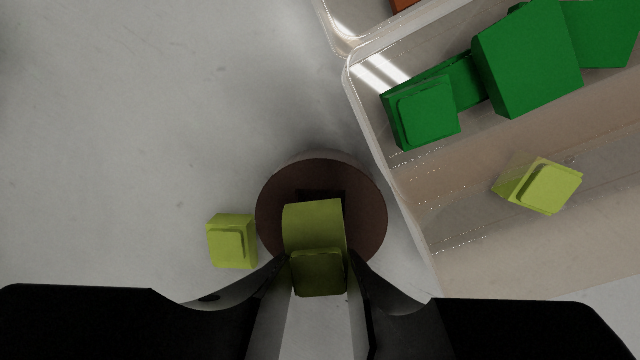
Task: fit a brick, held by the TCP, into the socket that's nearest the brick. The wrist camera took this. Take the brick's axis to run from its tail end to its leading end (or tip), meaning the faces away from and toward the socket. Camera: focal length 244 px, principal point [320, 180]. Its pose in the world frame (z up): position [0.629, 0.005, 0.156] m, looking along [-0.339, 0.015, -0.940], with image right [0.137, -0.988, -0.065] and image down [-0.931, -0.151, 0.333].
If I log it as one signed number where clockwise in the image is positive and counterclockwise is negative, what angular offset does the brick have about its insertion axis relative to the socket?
-8.8°

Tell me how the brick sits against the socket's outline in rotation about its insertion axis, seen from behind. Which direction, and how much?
Counterclockwise, 8.8 degrees

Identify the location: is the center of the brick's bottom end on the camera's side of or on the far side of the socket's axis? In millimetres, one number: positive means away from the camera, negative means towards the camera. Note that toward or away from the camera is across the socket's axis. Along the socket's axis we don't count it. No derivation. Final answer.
-1

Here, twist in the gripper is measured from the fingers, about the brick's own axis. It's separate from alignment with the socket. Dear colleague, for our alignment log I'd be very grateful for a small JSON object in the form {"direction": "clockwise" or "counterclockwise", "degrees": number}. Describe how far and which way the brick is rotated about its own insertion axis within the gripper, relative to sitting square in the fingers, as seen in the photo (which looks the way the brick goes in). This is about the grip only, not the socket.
{"direction": "counterclockwise", "degrees": 8.0}

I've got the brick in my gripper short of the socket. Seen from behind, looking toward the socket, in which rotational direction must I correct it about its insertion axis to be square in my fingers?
Clockwise

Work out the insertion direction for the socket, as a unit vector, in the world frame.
[0.00, 0.00, -1.00]

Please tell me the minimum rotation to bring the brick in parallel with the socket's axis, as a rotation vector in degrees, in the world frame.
[-1, -1, 0]

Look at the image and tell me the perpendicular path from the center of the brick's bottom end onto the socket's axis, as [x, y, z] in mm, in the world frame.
[-0.8, 0.2, 0.0]

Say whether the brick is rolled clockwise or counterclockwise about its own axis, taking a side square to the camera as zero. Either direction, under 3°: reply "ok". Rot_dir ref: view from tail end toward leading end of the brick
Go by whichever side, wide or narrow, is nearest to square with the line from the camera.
counterclockwise
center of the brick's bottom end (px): [318, 237]
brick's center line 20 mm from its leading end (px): [316, 258]
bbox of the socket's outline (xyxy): [294, 188, 346, 254]
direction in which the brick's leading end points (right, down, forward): [0.05, -0.31, 0.95]
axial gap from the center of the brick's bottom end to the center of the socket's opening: 19 mm
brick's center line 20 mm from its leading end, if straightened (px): [315, 259]
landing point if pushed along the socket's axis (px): [320, 222]
